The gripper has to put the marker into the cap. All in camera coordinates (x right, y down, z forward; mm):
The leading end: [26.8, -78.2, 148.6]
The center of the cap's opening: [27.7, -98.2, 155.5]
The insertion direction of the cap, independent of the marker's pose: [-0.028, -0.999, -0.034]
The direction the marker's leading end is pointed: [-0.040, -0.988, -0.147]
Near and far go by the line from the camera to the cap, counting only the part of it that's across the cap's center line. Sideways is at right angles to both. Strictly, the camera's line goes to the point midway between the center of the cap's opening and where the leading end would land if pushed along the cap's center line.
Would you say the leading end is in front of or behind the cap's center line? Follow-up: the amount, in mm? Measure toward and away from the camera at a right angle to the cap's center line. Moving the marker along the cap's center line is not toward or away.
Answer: 7.8 mm in front
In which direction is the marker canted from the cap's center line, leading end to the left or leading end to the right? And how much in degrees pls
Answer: 1° right
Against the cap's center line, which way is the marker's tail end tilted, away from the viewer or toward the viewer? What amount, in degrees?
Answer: 7° away
